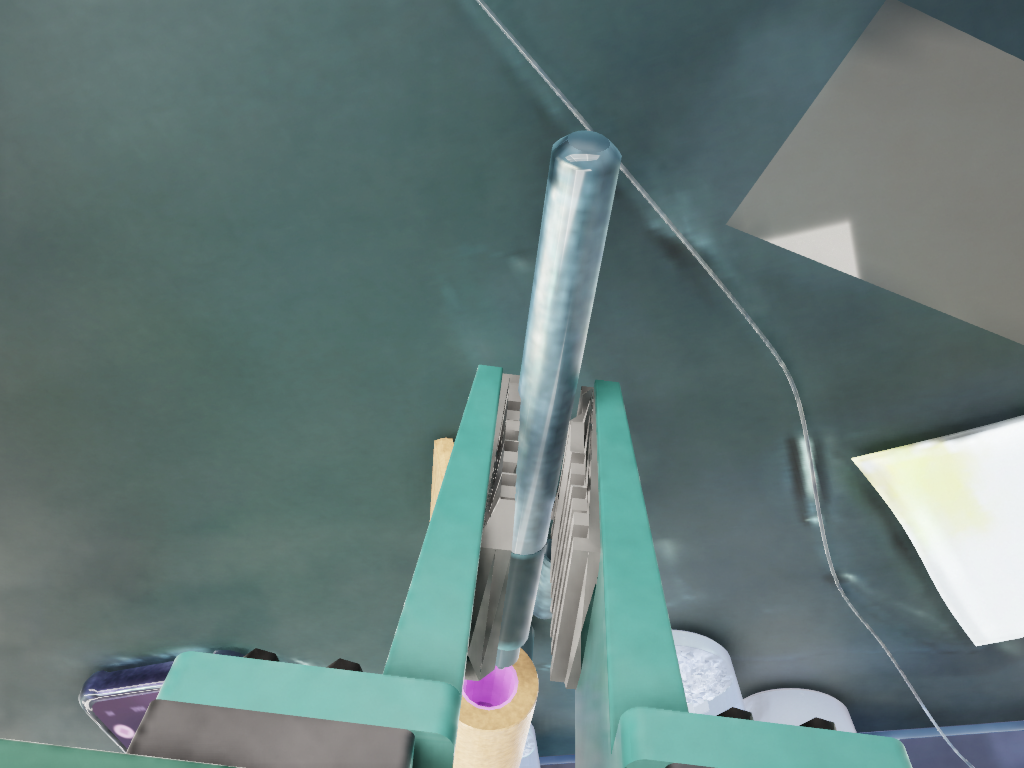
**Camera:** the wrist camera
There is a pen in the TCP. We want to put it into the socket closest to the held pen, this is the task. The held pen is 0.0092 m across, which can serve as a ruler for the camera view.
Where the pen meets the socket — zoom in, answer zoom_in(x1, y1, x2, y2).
zoom_in(400, 560, 560, 720)
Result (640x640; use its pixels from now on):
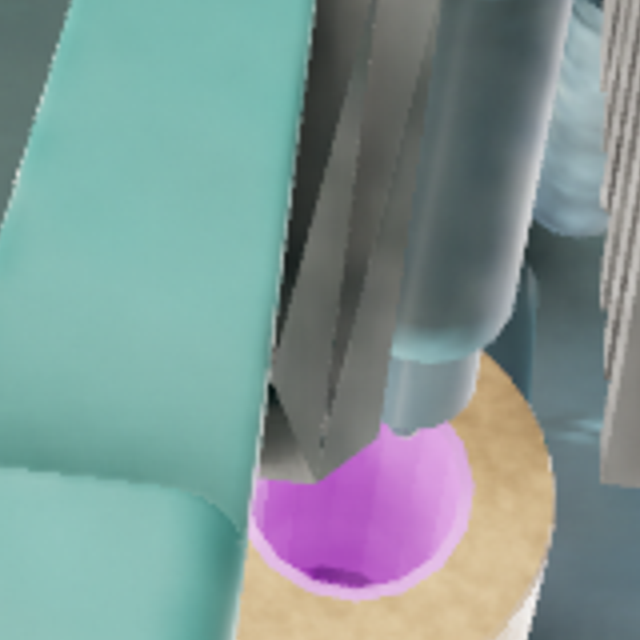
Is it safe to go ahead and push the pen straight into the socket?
No. Tilt the pen's tail end 5° closer to the camera, pivoting on its leading end. Shift the pen 2 mm left. Then push it straight in.
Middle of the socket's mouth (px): [354, 485]
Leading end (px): [402, 429]
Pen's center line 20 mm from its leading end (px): [438, 215]
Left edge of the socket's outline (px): [248, 465]
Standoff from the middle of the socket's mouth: 6 mm
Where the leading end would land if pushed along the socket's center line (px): [392, 481]
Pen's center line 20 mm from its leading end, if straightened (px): [436, 245]
